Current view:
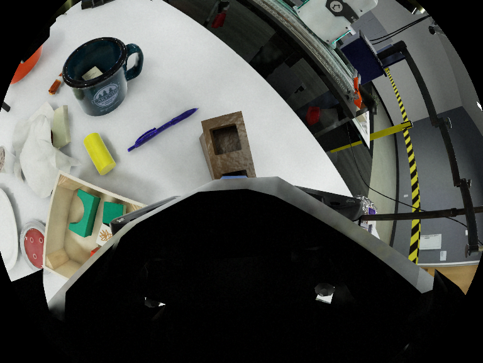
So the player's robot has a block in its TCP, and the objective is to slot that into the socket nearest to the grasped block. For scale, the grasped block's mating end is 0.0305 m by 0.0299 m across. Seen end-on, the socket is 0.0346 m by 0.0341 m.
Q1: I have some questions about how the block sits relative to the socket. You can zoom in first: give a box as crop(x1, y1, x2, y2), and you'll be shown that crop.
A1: crop(190, 140, 290, 240)
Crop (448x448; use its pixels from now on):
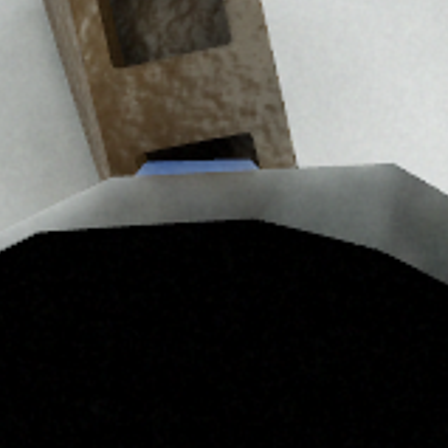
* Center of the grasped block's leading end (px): (201, 216)
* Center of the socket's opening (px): (206, 201)
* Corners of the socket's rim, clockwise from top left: (133, 155), (252, 128), (278, 246), (162, 270)
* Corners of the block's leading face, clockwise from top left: (142, 162), (254, 157), (258, 269), (148, 274)
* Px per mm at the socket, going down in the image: 3.5
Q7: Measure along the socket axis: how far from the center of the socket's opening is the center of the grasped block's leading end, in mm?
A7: Can't tell exactly when looking along the axis: probably 0 to 19 mm. A side view would settle it.
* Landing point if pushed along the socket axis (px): (204, 206)
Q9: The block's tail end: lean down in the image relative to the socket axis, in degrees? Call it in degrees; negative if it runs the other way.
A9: -5
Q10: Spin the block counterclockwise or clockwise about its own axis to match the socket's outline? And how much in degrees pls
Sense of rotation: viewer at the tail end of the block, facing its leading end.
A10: Counterclockwise, 10°
